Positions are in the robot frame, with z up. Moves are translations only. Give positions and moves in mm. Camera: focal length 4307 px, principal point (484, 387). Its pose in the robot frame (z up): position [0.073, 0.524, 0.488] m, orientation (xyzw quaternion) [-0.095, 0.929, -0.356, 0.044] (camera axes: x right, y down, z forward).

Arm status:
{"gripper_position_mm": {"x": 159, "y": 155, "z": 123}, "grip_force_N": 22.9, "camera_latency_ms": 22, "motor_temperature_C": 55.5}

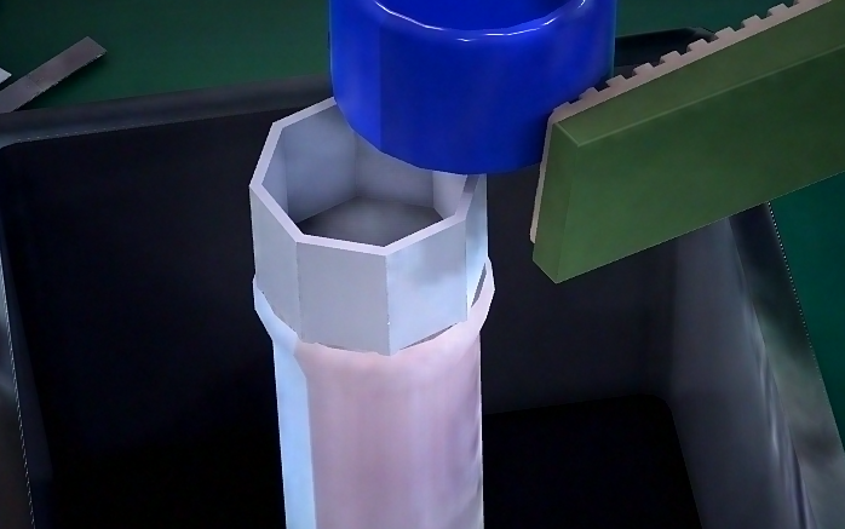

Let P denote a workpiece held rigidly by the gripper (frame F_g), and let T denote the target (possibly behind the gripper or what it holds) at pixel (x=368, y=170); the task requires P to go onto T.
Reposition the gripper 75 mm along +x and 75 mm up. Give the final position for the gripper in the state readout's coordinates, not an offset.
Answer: {"x": 234, "y": 155, "z": 198}
